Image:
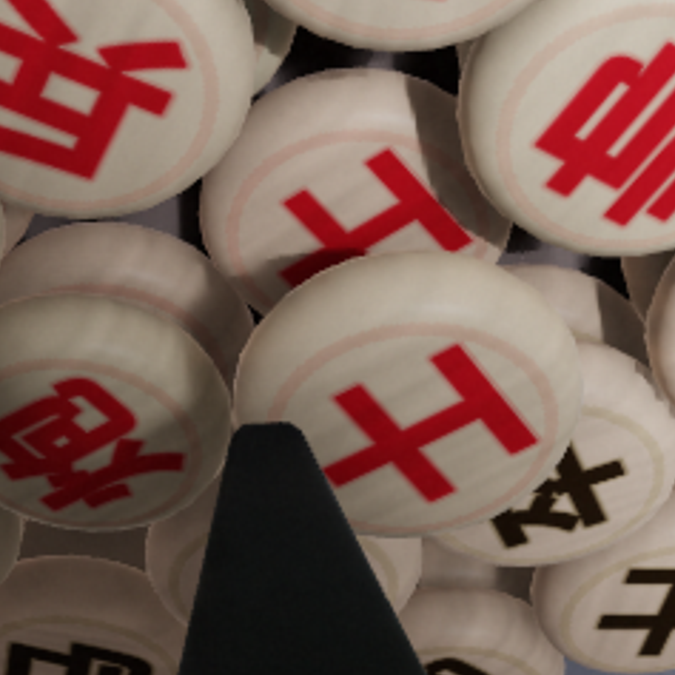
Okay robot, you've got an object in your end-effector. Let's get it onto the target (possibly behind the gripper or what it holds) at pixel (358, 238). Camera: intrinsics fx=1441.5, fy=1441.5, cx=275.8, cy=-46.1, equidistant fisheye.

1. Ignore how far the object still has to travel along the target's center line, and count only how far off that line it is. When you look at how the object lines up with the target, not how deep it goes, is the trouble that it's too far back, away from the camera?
Yes

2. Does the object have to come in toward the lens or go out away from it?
in

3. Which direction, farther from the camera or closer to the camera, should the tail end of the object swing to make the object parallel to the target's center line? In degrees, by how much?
farther, 3°
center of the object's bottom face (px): (405, 366)
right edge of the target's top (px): (508, 228)
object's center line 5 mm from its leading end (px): (409, 409)
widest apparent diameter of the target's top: 300 px
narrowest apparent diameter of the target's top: 231 px
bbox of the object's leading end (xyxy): [246, 239, 563, 477]
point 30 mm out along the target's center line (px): (369, 516)
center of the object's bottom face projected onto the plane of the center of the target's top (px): (398, 276)
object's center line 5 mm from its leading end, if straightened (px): (408, 411)
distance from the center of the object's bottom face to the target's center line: 5 mm
